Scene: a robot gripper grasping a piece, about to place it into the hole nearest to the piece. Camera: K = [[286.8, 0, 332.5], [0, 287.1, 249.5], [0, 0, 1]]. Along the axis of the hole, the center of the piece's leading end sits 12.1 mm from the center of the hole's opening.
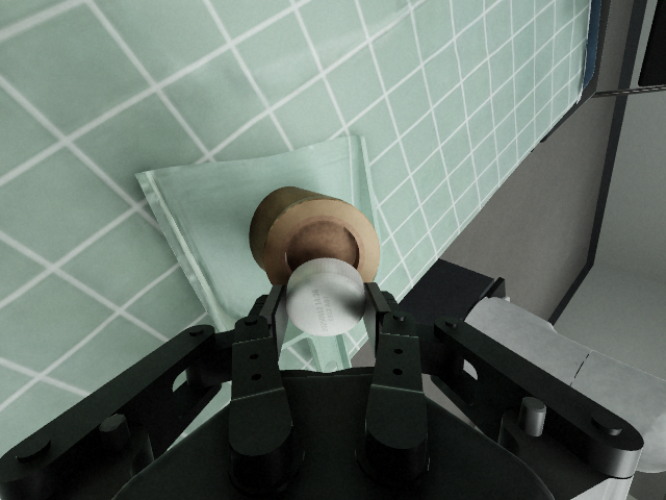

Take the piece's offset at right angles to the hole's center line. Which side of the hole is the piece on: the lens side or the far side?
the far side

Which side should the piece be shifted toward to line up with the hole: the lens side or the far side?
the lens side

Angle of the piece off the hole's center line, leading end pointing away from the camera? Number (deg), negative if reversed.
-14

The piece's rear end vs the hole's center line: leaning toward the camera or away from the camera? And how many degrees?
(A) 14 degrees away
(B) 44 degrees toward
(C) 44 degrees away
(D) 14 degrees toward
A

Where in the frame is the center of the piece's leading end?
(325, 289)

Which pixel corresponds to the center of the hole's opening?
(323, 257)

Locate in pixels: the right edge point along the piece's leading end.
(363, 283)

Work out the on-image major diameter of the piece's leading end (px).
76

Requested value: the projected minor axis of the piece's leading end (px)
60

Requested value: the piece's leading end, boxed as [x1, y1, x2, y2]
[287, 257, 363, 317]

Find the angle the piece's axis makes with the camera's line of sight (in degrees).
39

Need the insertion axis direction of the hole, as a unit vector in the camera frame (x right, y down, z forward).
[-0.11, -0.28, 0.96]

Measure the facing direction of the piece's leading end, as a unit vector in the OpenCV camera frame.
[-0.04, -0.52, 0.86]

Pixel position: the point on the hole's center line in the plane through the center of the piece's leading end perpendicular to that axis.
(324, 264)

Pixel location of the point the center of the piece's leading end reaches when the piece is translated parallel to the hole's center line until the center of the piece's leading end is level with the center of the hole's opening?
(323, 280)

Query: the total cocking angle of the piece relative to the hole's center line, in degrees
16
